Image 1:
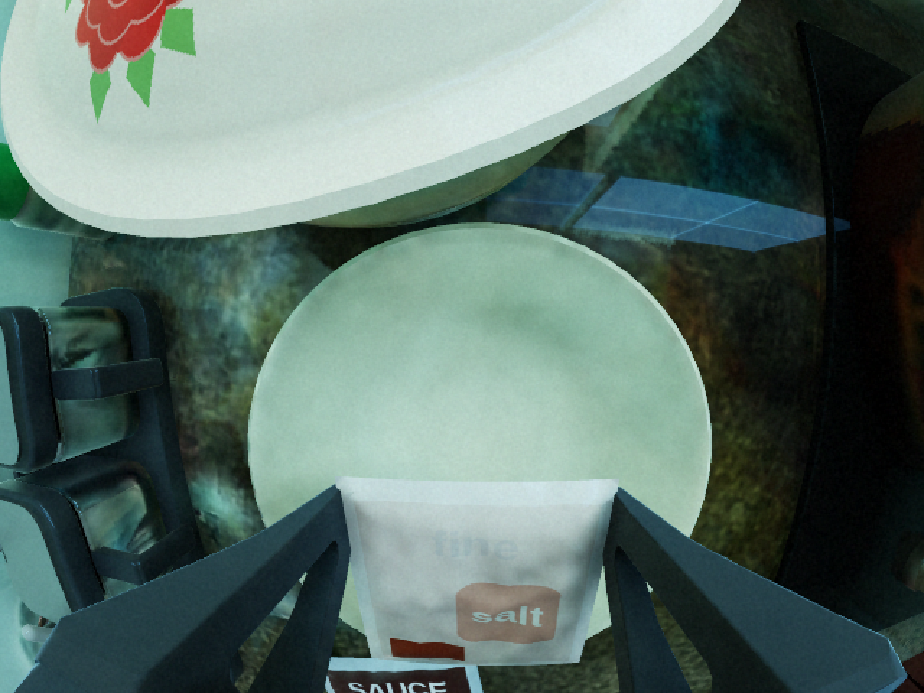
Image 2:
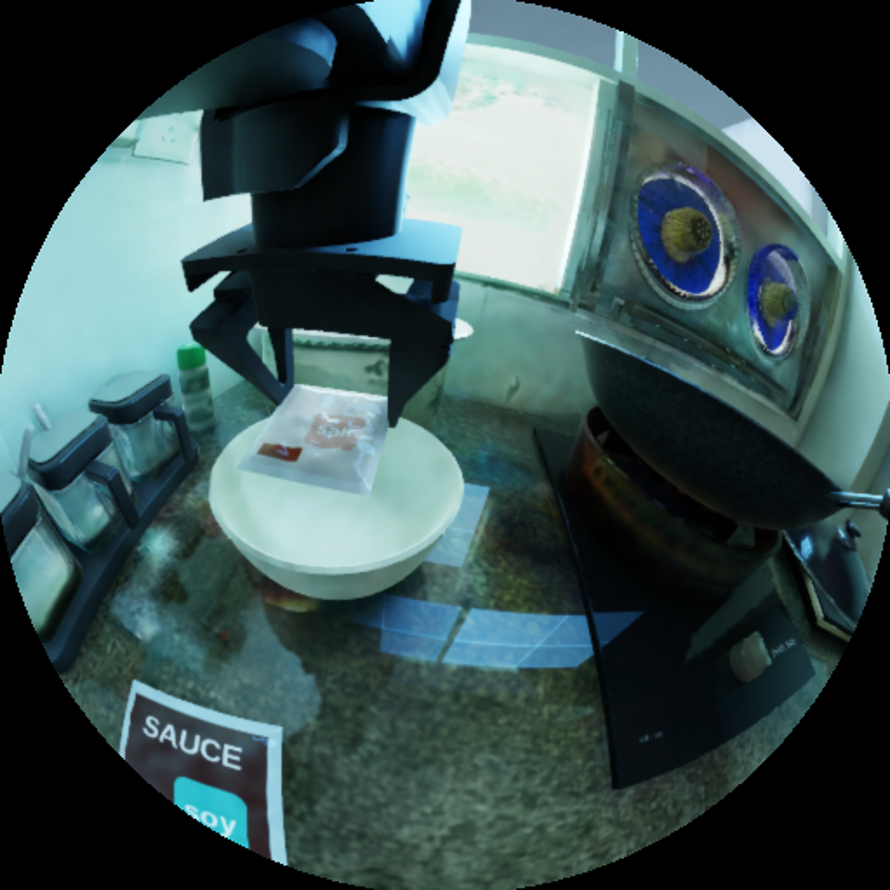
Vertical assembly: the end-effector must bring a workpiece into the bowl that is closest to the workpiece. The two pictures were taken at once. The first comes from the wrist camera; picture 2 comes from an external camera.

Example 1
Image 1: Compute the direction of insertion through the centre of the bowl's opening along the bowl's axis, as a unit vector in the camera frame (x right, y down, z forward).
[0.05, -0.06, 1.00]
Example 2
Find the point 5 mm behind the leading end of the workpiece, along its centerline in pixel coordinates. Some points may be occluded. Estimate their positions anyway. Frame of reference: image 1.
[475, 605]
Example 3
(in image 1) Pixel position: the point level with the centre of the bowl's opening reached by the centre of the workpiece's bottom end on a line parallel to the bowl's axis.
[478, 535]
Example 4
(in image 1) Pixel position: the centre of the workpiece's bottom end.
[475, 592]
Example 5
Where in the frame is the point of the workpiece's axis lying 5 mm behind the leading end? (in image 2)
[322, 421]
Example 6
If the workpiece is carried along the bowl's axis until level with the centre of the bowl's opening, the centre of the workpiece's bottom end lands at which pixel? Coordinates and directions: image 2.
[325, 481]
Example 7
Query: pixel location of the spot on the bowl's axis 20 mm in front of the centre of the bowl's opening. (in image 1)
[476, 505]
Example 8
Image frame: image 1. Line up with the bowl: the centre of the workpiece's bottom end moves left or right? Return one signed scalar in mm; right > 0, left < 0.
-0.9
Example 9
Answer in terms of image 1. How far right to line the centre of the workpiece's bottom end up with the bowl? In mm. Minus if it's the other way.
-0.9
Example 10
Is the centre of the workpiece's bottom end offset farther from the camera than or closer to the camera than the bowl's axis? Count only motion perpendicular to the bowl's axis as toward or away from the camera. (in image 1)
Farther
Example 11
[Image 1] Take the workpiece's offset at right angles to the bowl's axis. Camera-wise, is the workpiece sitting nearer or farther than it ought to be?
farther
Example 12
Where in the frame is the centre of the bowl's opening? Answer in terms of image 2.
[335, 461]
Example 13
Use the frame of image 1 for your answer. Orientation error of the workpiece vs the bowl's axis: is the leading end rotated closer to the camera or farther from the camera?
Closer
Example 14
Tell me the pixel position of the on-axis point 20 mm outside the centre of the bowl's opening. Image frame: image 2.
[334, 433]
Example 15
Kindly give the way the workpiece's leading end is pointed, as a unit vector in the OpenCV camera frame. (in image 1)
[0.05, -0.27, 0.96]
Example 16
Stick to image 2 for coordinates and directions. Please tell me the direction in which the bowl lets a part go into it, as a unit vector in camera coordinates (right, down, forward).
[-0.18, 0.84, 0.51]
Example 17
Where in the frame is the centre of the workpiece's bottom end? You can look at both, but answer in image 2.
[323, 429]
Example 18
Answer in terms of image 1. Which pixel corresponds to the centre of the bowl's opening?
[477, 480]
